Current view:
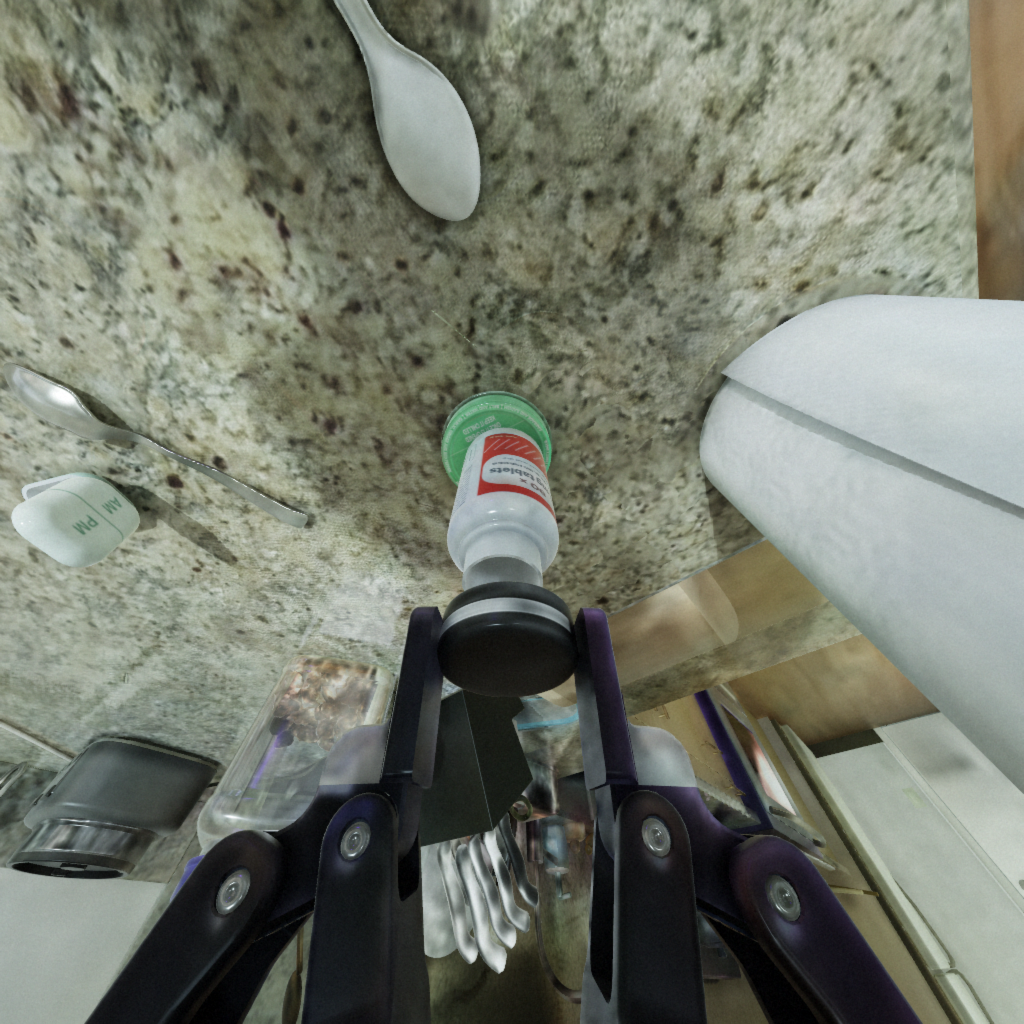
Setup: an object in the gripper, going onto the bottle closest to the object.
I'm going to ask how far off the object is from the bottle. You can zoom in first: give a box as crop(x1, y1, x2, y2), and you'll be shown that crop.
crop(360, 460, 590, 690)
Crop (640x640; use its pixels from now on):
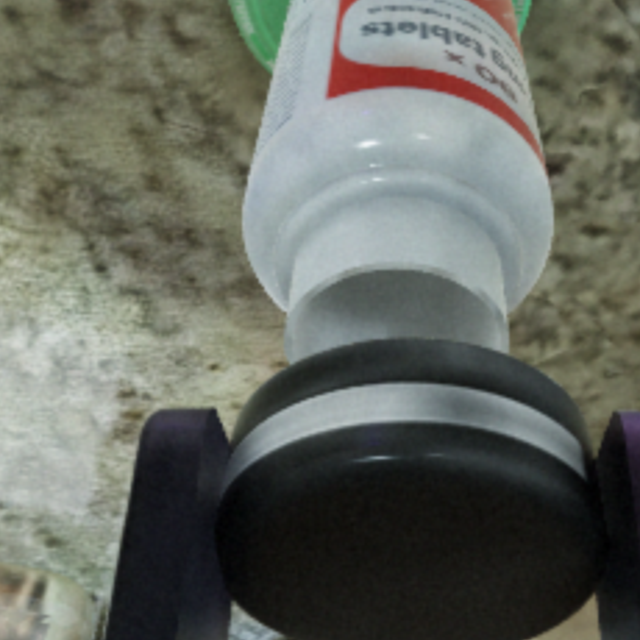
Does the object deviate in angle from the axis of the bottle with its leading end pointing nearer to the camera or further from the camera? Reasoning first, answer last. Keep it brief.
If it were straight, the object would be seen about 54° from end-on
It's seen about 56° from end-on
Its tail end leans 56 - 54 = 2° further from the camera, so its leading end points nearer to the camera
So: nearer
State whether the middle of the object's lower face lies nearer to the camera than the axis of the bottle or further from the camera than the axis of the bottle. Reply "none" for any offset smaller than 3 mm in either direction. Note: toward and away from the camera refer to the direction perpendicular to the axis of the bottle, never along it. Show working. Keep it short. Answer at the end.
Leading end at (411, 452), bottle at (396, 346)
Gap along the axis ≈ 24.7 mm
Pushed straight on, it lands at (410, 295)
Its miss has a component of 50.6 px nearer to the camera
Scale that way ≈ 5.14 px/mm
Offset = 50.6 / 5.14 = 9.8 mm
So: nearer
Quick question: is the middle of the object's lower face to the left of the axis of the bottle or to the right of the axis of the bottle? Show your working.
Leading end at (411, 452), bottle at (396, 346)
Gap along the axis ≈ 24.7 mm
Pushed straight on, it lands at (410, 295)
Its miss has a component of 13.7 px to the right
Scale that way ≈ 7.28 px/mm
Offset = 13.7 / 7.28 = 1.9 mm
So: right
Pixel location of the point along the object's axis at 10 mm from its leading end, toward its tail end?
(410, 536)
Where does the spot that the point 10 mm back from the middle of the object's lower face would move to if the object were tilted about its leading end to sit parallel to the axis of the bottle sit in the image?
(412, 534)
